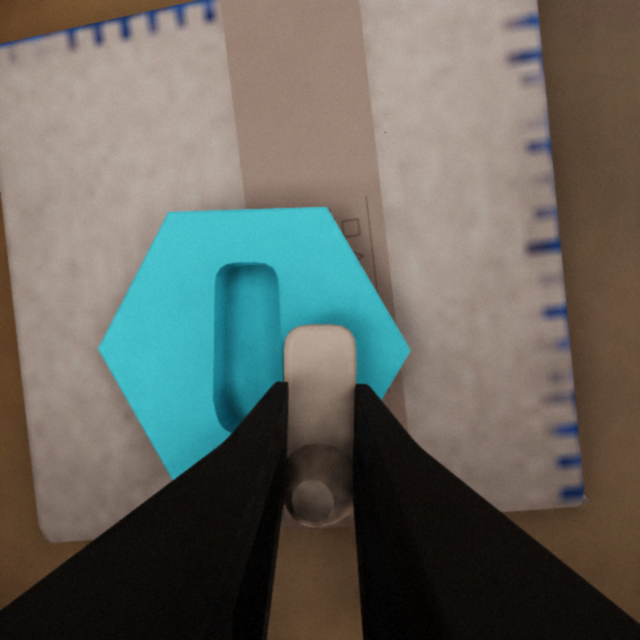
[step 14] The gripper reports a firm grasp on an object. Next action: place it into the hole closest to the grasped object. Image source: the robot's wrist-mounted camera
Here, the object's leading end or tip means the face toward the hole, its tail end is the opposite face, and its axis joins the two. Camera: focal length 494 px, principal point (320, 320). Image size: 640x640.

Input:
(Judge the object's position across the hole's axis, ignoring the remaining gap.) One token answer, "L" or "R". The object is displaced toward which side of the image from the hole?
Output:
R
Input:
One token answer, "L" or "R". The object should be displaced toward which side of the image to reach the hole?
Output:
L
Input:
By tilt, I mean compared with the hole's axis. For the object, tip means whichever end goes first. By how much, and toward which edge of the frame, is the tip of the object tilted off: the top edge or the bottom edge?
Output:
3° toward the bottom edge
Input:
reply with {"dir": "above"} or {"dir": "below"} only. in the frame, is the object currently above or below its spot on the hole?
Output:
{"dir": "below"}
